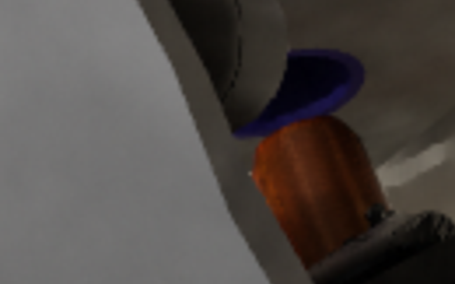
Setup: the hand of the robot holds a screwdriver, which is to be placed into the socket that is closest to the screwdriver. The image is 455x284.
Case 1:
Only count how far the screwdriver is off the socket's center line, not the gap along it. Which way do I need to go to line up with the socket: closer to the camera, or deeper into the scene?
Closer to the camera.
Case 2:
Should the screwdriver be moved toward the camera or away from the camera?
toward the camera
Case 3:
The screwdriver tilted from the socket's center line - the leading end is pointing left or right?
left
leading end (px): (298, 140)
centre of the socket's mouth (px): (277, 95)
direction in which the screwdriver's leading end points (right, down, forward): [-0.36, -0.83, 0.42]
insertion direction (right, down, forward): [-0.26, -0.87, 0.43]
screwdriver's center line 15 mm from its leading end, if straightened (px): (324, 231)
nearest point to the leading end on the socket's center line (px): (287, 132)
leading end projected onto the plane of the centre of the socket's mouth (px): (288, 105)
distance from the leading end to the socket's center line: 4 mm
